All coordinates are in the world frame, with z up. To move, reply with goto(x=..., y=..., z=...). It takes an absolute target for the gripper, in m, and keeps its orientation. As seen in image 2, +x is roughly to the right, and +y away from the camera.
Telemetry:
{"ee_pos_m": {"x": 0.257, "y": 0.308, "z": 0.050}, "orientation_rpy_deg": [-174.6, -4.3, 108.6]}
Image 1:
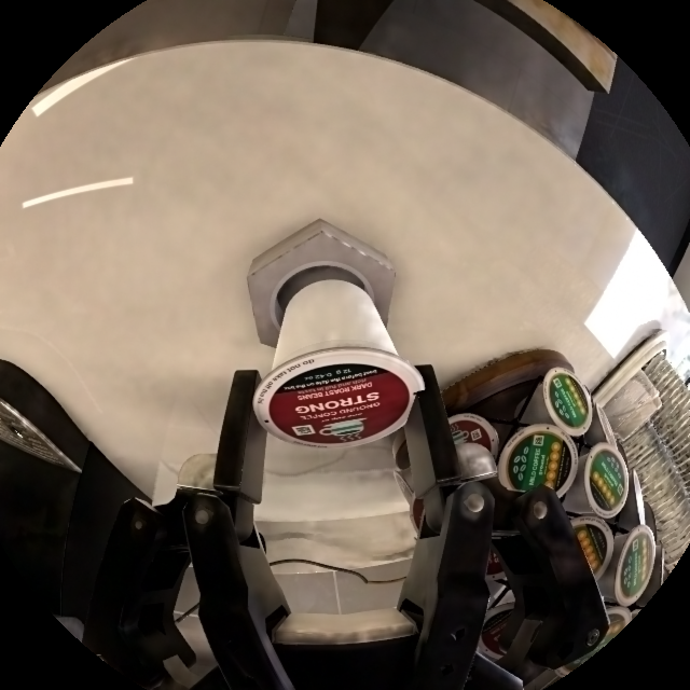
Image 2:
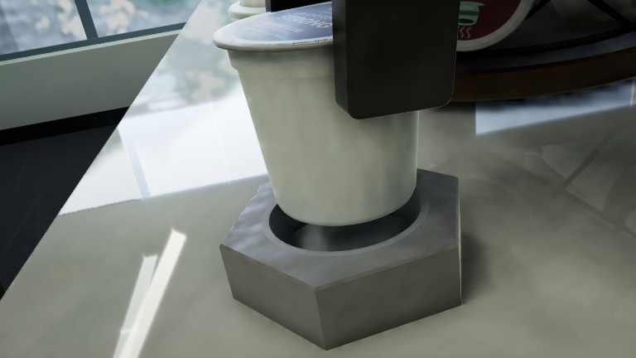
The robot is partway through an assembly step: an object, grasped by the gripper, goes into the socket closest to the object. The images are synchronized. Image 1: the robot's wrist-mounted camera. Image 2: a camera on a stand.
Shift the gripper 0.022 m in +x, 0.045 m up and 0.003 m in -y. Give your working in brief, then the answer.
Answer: Now at {"x": 0.257, "y": 0.308, "z": 0.050}
Move by {"x": 0.022, "y": -0.003, "z": 0.045}
x: 0.257 + 0.022 = 0.279
y: 0.308 - 0.003 = 0.305
z: 0.050 + 0.045 = 0.095
Answer: goto(x=0.279, y=0.305, z=0.095)
